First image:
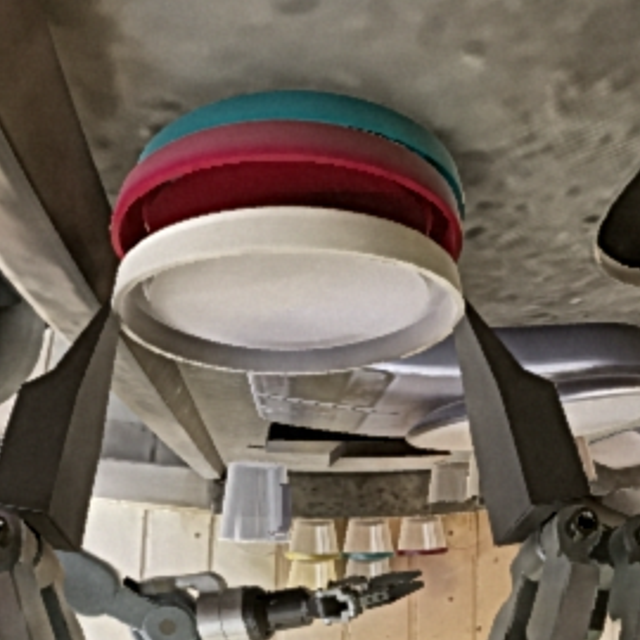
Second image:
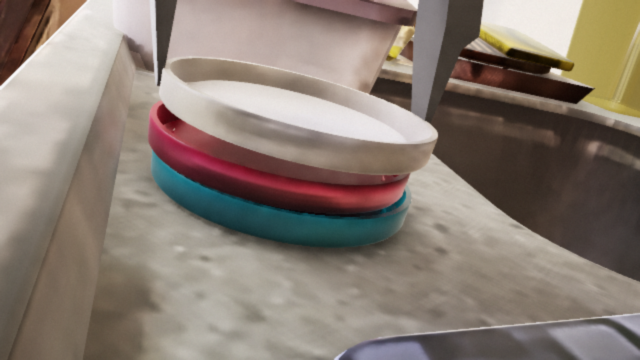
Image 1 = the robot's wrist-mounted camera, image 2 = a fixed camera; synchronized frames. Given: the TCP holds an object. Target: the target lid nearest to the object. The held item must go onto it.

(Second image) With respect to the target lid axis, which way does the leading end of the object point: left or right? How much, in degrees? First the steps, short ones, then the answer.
Leading end at [296, 124]
10 mm back along its center line: [304, 91]
If it were straight, that would be at [303, 91]
The difference has a component of 0.7 px right
At about 3.43 px/mm, that's 0.7 / 3.43 = 0.2 mm
Its back end leans asin(0.2 / 10) = 1° that way, so its leading end points left
Answer: 1° left
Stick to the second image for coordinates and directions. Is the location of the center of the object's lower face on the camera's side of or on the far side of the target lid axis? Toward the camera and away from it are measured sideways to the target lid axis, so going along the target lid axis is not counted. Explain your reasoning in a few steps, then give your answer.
The second image: leading end at [296, 124], target lid at [284, 133]
The first image: leading end at [288, 294], target lid at [286, 260]
Let g be the gap along the axis, d the offset away from the second image's camera, and s the offset to the right in the second image
s ≈ 2.8 mm
In the second image it looks 3.4 mm out along the axis: 0.97 g + 0.26 d = 3.4
In the first image it looks 8.2 mm out along the axis: 0.9 g - 0.42 d + 0.13 s = 8.2
Solving: g = 5.4 mm, d = -7.1 mm
Answer: camera's side
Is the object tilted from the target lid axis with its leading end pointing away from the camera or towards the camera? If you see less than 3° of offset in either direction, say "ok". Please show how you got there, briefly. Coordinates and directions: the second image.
Leading end at [296, 124]
10 mm back along its center line: [304, 91]
If it were straight, that would be at [303, 91]
The difference has a component of 0.1 px away from the camera
At about 0.65 px/mm, that's 0.1 / 0.65 = 0.2 mm
Its back end leans asin(0.2 / 10) = 1° that way, so its leading end points towards the camera
Answer: ok
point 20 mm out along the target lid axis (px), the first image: [283, 342]
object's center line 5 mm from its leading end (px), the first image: [288, 313]
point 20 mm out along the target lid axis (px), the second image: [298, 70]
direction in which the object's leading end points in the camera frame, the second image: [-0.25, 0.92, 0.30]
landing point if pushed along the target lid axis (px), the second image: [292, 141]
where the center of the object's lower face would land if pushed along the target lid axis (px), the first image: [288, 274]
